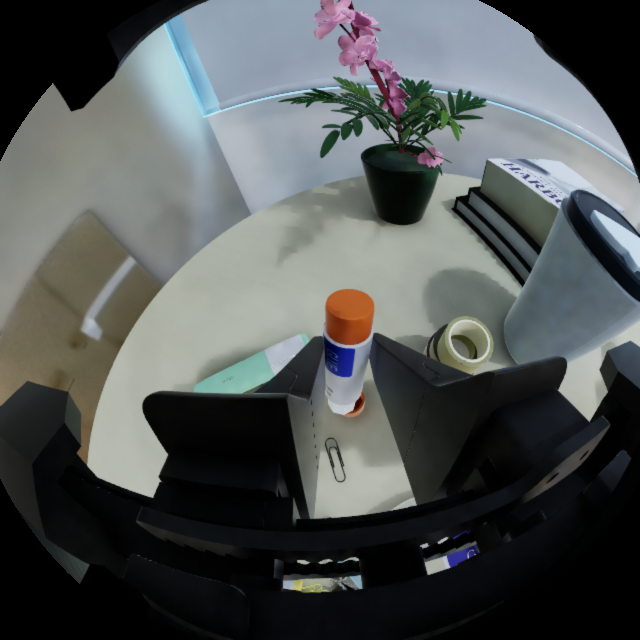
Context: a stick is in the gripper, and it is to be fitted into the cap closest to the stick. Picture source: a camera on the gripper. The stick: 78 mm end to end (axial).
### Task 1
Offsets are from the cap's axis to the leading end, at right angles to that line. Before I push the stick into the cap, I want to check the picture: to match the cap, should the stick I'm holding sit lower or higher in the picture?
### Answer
higher
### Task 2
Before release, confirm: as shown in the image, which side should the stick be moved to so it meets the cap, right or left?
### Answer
Right
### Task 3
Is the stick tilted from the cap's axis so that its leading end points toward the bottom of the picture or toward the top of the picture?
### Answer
Down
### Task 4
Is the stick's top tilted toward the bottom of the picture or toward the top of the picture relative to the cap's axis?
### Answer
Up
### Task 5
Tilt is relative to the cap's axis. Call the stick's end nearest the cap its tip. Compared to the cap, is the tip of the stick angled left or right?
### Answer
Left.
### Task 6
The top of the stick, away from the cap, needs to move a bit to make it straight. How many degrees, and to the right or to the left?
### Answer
8° to the left
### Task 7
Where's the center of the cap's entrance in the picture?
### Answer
(349, 398)
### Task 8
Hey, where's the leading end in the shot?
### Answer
(341, 402)
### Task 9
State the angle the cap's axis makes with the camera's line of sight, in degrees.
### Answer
12
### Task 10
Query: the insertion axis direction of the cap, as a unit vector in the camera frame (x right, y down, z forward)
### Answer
[0.17, 0.50, 0.85]
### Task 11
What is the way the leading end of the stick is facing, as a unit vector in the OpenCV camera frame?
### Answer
[0.03, 0.72, 0.69]
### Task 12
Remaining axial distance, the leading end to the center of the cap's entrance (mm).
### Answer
Can't tell exactly from nearly end-on: probably 9 to 28 mm. A look from the side would settle it.
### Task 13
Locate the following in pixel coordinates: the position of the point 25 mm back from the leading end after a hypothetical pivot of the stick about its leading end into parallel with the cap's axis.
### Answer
(337, 393)
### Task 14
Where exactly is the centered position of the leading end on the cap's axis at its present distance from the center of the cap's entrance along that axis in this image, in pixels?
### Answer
(347, 392)
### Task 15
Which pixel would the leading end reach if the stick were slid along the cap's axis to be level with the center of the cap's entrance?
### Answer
(344, 407)
